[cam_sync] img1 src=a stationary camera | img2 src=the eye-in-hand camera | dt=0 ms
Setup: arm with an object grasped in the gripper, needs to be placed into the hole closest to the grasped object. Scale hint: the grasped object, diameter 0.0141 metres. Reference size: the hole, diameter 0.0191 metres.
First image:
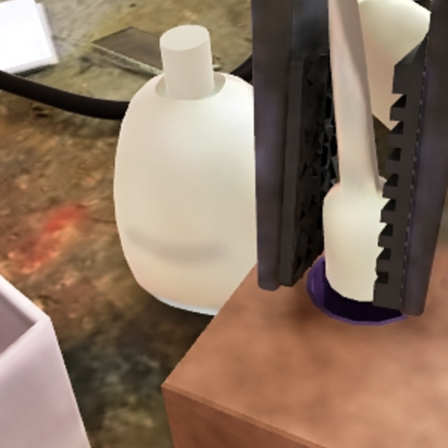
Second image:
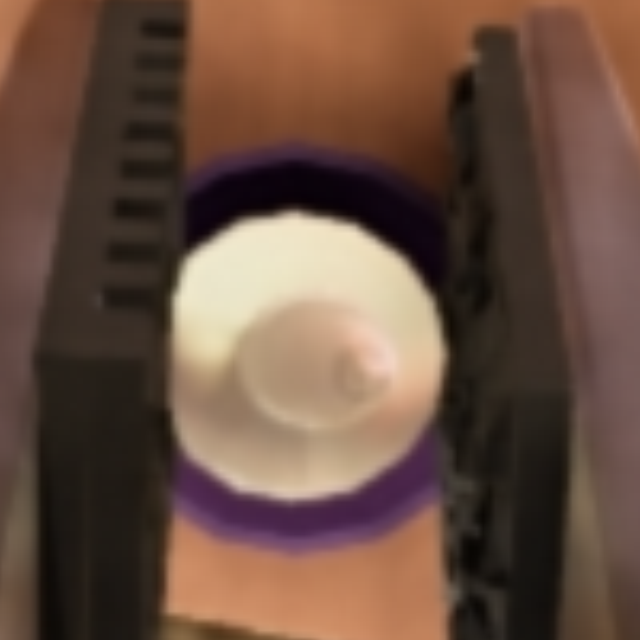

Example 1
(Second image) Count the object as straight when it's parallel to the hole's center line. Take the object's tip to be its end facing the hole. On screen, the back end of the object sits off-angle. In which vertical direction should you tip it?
Down

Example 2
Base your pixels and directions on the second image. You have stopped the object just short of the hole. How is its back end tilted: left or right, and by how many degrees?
Right, 1.6°

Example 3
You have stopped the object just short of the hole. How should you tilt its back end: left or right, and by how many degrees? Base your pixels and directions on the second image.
Left, 1.6°
